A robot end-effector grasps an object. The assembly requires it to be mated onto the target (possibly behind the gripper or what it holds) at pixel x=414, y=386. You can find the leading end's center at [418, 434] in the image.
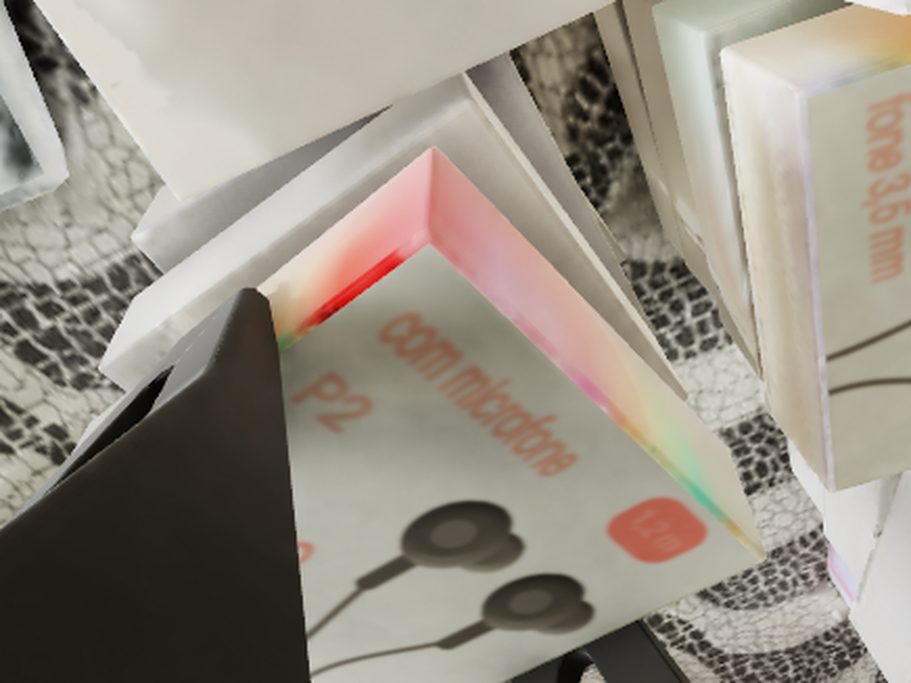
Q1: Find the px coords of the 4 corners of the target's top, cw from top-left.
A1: [97, 371], [469, 98], [687, 398], [375, 584]
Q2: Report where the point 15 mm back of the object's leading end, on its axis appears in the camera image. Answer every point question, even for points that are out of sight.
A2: [414, 509]
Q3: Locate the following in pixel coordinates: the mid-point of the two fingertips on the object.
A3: [420, 464]
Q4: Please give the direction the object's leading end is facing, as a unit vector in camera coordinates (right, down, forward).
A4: [-0.02, -0.56, 0.83]
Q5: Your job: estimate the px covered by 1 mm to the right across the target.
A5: 5.6
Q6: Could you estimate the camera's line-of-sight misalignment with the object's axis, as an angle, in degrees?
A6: 46°
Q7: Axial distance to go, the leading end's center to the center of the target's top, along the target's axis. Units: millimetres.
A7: 12.7 mm
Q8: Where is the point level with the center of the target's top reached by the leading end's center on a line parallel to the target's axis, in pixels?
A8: [413, 386]
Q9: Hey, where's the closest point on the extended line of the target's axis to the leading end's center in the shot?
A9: [418, 433]
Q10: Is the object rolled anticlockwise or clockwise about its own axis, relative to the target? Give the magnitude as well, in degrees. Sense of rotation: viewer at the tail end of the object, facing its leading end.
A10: anticlockwise, 6°
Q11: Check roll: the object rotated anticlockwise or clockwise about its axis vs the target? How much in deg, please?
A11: anticlockwise, 6°
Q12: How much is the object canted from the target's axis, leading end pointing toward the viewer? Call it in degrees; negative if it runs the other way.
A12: 5
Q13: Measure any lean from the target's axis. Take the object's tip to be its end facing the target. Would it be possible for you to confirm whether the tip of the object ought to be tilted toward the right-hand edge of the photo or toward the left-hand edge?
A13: It ought to be tilted toward the left-hand edge.
